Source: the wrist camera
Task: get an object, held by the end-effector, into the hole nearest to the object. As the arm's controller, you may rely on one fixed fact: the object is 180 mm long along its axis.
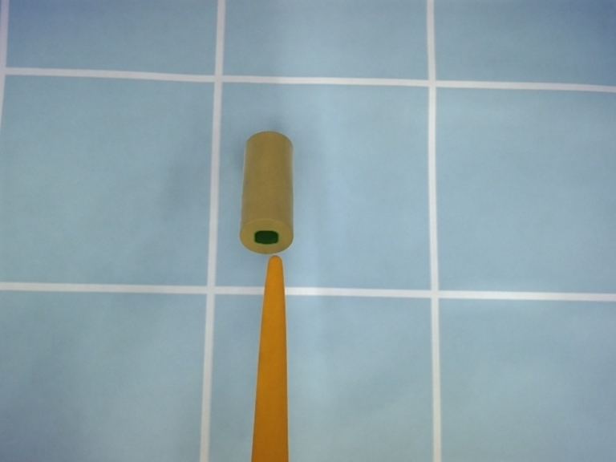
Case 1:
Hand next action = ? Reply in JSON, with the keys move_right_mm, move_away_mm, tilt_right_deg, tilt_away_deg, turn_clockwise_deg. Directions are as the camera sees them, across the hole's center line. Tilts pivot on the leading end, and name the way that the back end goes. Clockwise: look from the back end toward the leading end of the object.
{"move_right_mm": -2.7, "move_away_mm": -2.1, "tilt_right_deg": 0, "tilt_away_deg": -1, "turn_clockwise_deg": 0}
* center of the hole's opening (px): (266, 237)
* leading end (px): (275, 256)
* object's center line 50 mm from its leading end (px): (270, 415)
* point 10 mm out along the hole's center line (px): (265, 264)
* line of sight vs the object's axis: 53°
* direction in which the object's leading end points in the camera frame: [-0.01, -0.77, 0.63]
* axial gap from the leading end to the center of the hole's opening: 5.3 mm
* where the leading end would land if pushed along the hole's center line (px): (275, 242)
